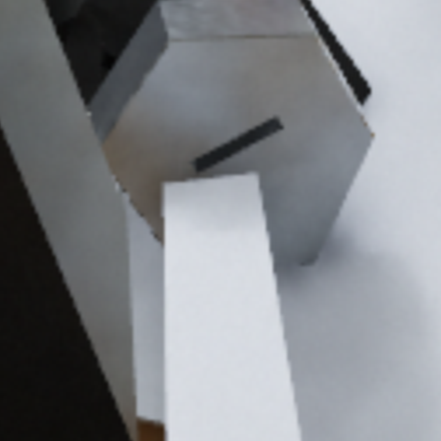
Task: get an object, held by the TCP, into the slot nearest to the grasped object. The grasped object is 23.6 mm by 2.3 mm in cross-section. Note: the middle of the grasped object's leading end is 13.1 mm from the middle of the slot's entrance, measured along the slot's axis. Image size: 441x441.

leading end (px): (210, 182)
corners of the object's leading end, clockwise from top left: (163, 183), (257, 172), (258, 181), (164, 192)
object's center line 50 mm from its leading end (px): (220, 288)
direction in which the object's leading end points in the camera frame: [0.02, -0.25, 0.97]

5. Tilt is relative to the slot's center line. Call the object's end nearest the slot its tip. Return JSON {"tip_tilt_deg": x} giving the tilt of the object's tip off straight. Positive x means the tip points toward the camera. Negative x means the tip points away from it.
{"tip_tilt_deg": -11}

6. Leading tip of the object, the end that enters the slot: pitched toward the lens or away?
Away
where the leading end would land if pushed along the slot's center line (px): (202, 153)

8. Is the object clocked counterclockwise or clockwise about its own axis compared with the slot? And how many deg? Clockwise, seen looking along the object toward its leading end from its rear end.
clockwise, 22°

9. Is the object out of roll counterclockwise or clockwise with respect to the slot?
clockwise
